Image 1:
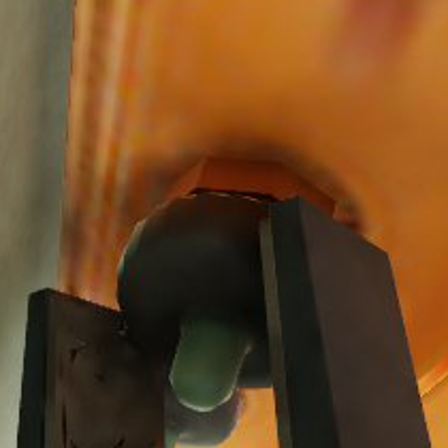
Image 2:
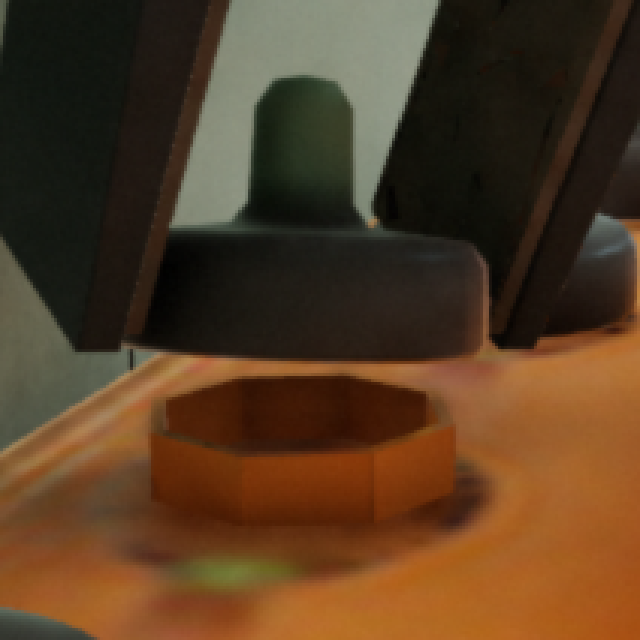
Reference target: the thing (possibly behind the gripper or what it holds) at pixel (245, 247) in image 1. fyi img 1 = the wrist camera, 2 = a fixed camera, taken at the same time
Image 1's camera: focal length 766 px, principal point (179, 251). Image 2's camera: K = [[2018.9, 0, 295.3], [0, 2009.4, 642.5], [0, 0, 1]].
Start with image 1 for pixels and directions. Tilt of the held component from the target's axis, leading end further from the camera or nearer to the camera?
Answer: further

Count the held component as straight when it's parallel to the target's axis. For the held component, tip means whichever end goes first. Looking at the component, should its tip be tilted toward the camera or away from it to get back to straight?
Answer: toward
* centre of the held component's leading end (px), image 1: (234, 276)
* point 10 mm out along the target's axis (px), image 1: (230, 296)
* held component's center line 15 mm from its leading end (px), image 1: (212, 346)
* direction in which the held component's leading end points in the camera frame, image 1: [0.27, -0.67, 0.69]
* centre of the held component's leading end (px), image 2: (295, 348)
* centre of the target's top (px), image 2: (299, 410)
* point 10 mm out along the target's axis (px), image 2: (298, 307)
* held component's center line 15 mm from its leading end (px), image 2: (301, 185)
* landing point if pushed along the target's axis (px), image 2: (296, 410)
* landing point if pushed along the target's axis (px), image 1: (243, 246)
